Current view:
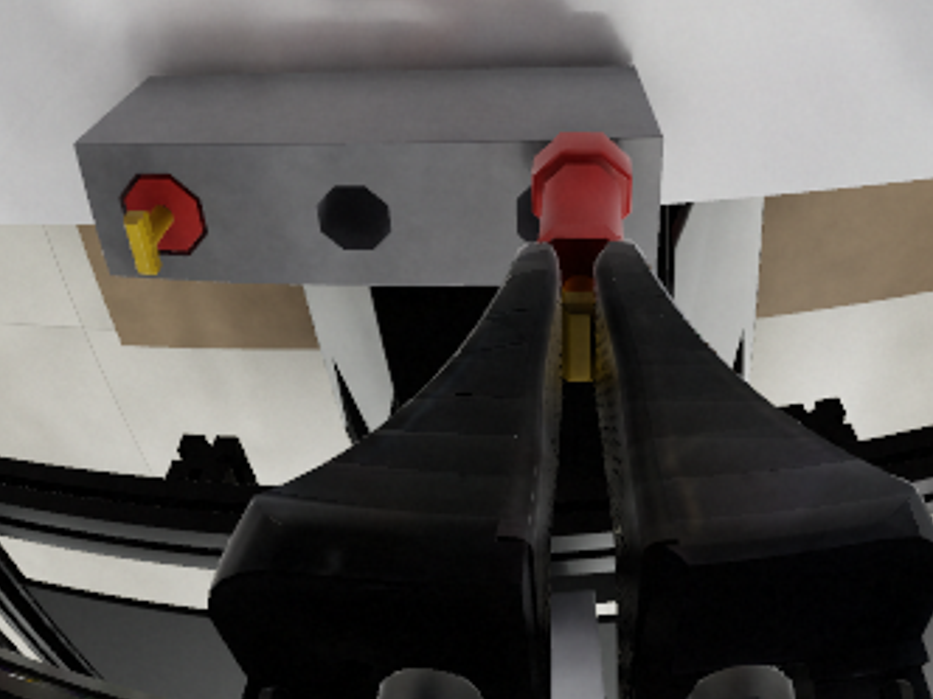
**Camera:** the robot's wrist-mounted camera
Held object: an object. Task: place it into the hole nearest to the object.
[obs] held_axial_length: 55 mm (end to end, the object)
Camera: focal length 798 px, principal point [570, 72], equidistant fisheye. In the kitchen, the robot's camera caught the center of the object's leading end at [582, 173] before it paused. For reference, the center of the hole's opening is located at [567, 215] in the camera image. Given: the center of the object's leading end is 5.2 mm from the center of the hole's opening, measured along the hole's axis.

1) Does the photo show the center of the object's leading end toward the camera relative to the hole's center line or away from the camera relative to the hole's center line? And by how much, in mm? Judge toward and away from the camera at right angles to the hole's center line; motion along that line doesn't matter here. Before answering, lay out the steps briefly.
Leading end at [582, 173], hole at [567, 215]
Gap along the axis ≈ 5.2 mm
Pushed straight in, it lands at [580, 161]
Its miss has a component of 51.6 px toward the camera
Scale that way ≈ 4.17 px/mm
Offset = 51.6 / 4.17 = 12.4 mm
=> 12.4 mm toward
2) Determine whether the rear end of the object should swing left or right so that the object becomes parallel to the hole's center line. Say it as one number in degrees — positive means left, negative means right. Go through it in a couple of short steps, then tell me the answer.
Leading end at [582, 173]
50 mm back along its center line: [579, 328]
If it were straight, that would be at [606, 328]
The difference has a component of 26.4 px left
At about 6.88 px/mm, that's 26.4 / 6.88 = 3.8 mm
Its rear end leans asin(3.8 / 50) = 4° that way, so its leading end points right
=> -4
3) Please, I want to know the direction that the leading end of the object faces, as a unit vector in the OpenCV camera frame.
[0.02, -0.34, 0.94]
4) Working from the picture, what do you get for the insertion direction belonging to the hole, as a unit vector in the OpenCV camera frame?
[-0.06, -0.34, 0.94]
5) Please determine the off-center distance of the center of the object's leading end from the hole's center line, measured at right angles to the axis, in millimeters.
13.0
